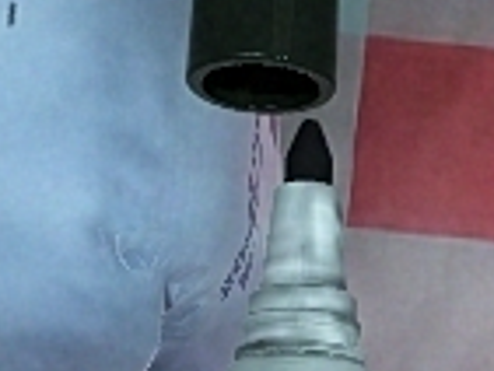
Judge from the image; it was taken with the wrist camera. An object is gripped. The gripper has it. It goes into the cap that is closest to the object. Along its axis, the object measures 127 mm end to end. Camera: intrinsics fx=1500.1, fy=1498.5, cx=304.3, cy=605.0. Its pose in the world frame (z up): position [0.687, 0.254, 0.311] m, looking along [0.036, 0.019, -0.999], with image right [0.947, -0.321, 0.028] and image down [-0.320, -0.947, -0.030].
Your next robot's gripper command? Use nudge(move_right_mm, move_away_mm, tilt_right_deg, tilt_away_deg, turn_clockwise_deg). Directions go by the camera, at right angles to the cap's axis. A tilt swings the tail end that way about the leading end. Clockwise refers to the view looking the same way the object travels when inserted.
nudge(-5.5, 2.2, -1, 1, 0)

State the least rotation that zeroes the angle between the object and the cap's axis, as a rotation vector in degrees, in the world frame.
[1, 0, -1]

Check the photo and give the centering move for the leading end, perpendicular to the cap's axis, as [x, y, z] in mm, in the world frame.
[-5.1, 2.0, -2.2]

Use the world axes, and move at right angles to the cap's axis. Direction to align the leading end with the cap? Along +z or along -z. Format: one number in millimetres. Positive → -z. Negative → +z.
+2.2
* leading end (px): (310, 121)
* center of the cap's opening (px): (261, 88)
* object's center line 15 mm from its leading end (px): (304, 260)
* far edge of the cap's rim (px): (260, 109)
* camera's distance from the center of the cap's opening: 17.1 cm
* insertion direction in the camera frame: [0.05, -1.00, 0.03]
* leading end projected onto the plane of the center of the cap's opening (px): (312, 83)
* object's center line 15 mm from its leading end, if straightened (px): (303, 261)
